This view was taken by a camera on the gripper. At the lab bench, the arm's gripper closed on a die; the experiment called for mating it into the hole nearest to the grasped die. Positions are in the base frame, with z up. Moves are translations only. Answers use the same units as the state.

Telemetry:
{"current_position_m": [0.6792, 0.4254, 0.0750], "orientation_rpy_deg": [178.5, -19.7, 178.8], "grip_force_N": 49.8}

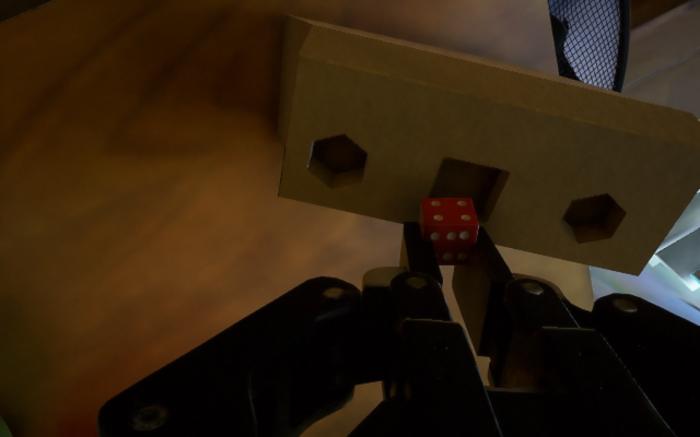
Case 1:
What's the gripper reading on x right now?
0.6792 m

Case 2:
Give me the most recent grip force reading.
49.8 N
